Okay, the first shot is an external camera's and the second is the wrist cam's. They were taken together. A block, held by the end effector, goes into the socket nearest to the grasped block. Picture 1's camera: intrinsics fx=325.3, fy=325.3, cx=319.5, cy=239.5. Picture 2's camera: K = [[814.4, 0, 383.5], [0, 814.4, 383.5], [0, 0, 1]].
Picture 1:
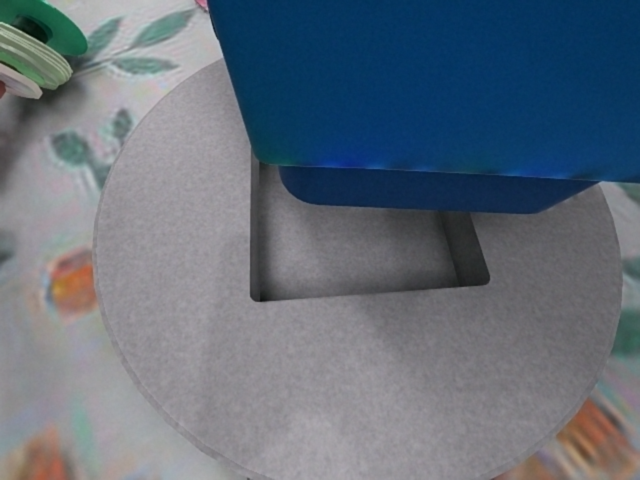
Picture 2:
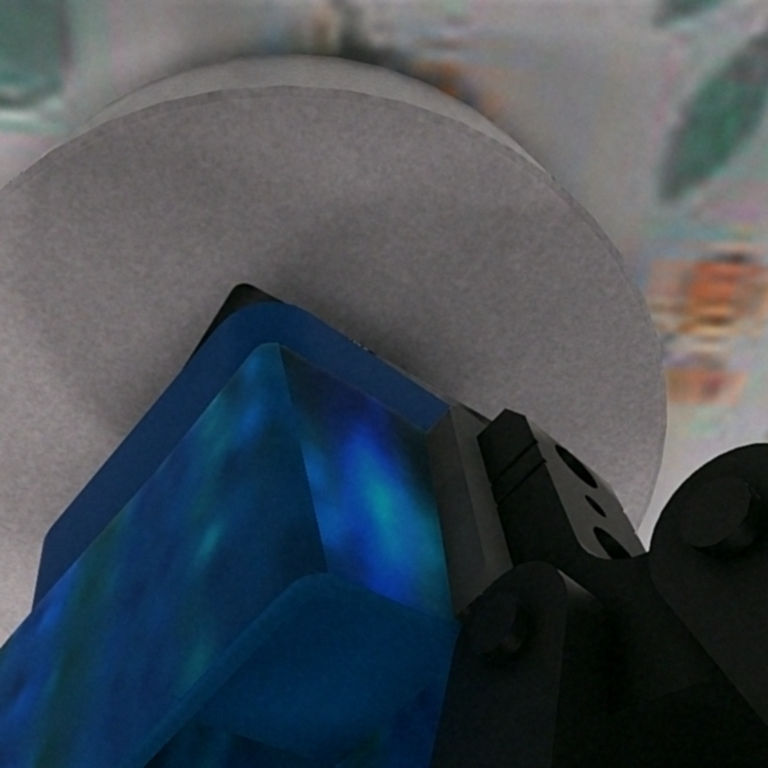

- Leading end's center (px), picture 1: (415, 88)
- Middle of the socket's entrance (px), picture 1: (357, 189)
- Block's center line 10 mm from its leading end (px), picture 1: (431, 51)
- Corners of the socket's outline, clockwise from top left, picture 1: (250, 115), (435, 107), (492, 284), (249, 303)
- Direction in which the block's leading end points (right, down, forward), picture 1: [-0.03, 0.27, 0.96]
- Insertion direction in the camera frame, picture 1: [-0.02, 0.42, 0.91]
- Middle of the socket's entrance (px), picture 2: (300, 479)
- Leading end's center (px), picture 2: (293, 511)
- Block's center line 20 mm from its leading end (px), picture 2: (312, 610)
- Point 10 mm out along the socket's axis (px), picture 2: (300, 511)
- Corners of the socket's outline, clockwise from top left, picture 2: (241, 275), (519, 436), (346, 637), (83, 523)
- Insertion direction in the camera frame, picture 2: [-0.09, -0.48, 0.87]
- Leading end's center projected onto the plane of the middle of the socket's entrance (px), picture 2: (295, 421)
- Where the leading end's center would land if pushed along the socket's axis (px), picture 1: (389, 165)
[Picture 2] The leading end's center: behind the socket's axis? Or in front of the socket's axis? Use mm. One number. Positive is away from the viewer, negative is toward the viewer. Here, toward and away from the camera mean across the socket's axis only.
-13
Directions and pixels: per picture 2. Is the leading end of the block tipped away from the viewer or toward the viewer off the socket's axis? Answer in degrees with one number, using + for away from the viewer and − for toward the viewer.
-5
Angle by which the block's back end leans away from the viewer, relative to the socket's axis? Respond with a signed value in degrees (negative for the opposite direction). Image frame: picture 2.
5
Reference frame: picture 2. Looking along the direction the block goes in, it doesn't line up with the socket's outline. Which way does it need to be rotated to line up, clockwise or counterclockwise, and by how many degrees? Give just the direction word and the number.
counterclockwise 7
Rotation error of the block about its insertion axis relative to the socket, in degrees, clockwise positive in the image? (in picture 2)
+7
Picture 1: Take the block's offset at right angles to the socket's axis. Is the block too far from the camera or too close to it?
Too far from the camera, by 11 mm.
